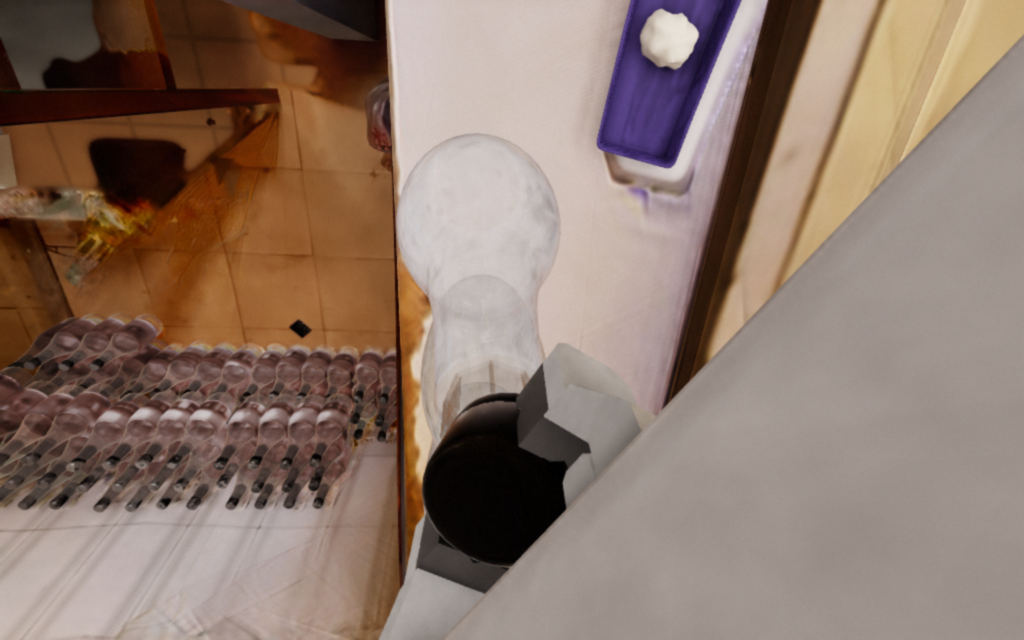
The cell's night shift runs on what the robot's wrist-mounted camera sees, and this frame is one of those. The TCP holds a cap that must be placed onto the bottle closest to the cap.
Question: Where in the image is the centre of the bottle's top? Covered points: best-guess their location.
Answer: (493, 435)
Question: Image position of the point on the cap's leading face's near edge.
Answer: (512, 391)
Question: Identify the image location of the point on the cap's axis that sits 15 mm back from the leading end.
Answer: (497, 497)
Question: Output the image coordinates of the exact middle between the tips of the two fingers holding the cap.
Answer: (513, 446)
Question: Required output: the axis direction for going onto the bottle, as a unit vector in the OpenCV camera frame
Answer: [-0.08, -0.46, 0.89]
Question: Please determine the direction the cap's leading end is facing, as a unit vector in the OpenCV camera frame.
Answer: [0.21, -0.29, 0.93]
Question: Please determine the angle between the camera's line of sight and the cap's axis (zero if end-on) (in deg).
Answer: 35.6 degrees
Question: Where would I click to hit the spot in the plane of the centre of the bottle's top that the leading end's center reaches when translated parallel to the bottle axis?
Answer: (511, 433)
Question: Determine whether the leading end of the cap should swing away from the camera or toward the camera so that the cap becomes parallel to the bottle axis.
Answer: toward
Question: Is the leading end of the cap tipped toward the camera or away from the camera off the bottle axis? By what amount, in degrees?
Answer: away, 10.9 degrees
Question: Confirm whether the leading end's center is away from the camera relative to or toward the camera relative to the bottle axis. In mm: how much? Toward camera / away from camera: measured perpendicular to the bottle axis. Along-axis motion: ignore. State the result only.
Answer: toward, 0.2 mm
